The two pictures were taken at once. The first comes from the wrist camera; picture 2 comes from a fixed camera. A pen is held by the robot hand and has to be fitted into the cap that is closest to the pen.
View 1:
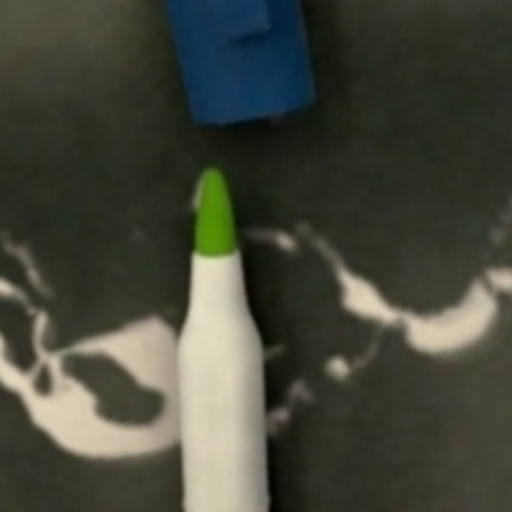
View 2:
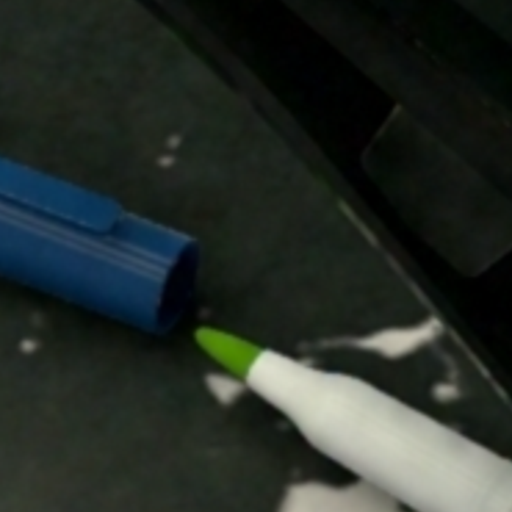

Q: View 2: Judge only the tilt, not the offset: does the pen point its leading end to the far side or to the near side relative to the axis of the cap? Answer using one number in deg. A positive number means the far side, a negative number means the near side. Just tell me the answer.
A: 5
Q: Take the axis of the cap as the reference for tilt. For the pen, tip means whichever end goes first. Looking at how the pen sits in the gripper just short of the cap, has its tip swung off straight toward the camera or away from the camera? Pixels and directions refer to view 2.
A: Its tip has swung 5° away from the camera.
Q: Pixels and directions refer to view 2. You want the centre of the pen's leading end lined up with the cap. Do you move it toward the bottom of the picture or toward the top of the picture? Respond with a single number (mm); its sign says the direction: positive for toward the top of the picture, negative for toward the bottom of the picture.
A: 4
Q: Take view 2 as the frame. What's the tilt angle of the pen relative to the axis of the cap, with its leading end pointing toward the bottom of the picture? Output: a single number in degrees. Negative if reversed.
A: -8
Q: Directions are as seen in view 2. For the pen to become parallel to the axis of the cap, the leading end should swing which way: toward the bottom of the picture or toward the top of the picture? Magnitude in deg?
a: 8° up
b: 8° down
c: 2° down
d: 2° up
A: b
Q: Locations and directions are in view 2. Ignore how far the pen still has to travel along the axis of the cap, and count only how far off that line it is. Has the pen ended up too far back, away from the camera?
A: No
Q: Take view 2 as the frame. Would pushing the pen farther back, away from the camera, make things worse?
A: No
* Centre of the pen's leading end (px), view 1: (213, 169)
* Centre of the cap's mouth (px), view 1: (254, 109)
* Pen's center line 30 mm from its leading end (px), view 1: (224, 466)
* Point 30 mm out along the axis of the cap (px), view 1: (311, 410)
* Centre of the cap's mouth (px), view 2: (178, 287)
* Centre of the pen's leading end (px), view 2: (196, 332)
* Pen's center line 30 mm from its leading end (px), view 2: (451, 479)
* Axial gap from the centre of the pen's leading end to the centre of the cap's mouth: 4 mm
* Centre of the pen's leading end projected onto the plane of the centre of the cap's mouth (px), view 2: (157, 316)
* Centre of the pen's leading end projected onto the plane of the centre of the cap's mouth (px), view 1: (202, 121)
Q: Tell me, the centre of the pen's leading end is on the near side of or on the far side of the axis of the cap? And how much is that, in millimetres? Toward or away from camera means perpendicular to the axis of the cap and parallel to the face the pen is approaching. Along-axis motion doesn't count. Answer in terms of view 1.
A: Near side, 1 mm
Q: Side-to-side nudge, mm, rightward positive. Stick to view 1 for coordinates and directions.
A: 5 mm
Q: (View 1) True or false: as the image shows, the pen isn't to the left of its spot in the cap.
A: False
